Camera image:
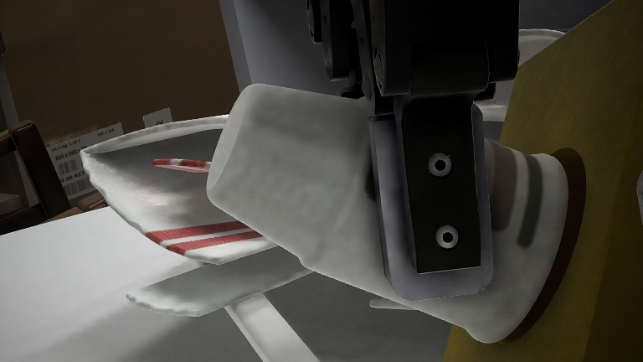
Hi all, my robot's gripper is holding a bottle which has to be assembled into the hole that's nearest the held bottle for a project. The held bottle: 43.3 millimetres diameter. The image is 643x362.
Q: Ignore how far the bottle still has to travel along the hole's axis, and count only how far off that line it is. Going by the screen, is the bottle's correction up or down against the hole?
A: The correction is up on the screen.

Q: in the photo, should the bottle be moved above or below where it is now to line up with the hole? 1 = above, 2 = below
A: 1

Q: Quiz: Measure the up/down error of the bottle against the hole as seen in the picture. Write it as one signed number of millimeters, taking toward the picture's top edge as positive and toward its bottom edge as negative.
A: -2.1 mm
